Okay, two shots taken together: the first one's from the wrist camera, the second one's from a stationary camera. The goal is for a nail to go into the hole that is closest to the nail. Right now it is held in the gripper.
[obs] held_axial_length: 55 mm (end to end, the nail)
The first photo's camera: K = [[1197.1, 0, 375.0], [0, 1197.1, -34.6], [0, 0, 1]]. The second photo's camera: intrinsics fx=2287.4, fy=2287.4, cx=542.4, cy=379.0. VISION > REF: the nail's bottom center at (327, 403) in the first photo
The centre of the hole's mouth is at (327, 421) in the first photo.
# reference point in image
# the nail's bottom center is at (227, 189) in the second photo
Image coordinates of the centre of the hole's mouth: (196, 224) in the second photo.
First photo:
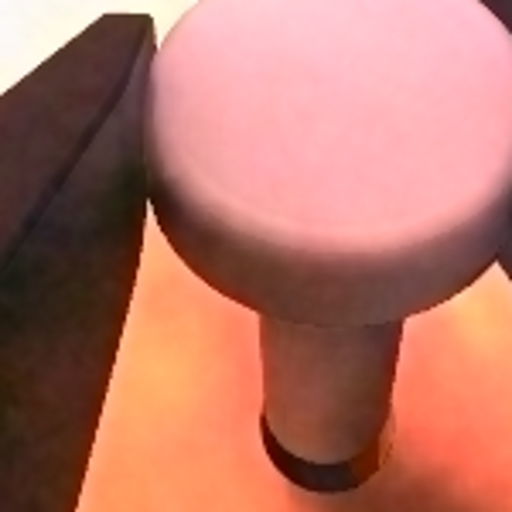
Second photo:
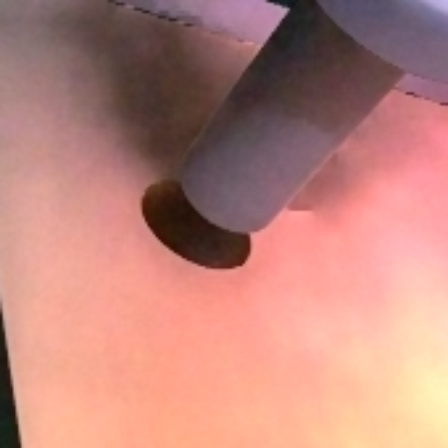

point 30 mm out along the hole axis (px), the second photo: (304, 57)

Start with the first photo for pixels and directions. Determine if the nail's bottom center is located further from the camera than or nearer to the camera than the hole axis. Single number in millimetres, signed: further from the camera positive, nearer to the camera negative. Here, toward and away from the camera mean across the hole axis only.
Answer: -0.4
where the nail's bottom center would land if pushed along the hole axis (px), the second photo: (202, 227)
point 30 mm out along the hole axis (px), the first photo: (359, 328)
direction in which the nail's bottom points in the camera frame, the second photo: [-0.55, 0.51, 0.66]

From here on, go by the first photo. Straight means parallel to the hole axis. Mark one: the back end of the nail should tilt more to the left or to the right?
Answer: right

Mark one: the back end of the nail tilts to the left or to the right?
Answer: left

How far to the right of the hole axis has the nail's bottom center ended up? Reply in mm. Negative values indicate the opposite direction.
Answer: -0.7
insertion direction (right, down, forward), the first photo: [-0.14, 0.60, 0.79]
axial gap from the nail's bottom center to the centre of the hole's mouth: 7.2 mm
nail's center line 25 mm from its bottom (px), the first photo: (332, 283)

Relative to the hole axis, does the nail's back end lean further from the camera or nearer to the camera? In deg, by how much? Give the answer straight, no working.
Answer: 7.3° further

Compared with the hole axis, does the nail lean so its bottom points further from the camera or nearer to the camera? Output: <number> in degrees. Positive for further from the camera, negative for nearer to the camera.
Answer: -7.3
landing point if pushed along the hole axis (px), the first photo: (320, 422)
